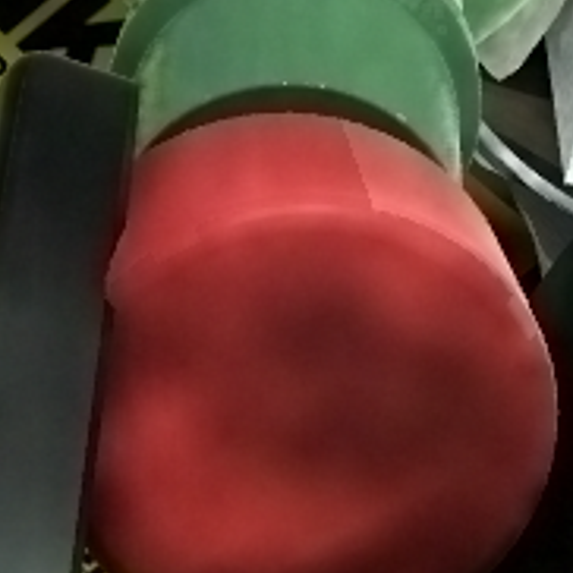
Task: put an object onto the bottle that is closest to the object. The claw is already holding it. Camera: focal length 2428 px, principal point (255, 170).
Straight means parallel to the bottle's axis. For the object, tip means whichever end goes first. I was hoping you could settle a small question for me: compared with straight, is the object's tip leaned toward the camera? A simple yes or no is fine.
No
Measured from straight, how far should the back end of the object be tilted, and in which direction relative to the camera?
5°, away from the camera
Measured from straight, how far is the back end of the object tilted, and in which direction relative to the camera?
5°, toward the camera
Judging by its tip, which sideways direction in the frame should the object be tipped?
Right
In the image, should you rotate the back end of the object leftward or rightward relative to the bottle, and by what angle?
Leftward, 7°
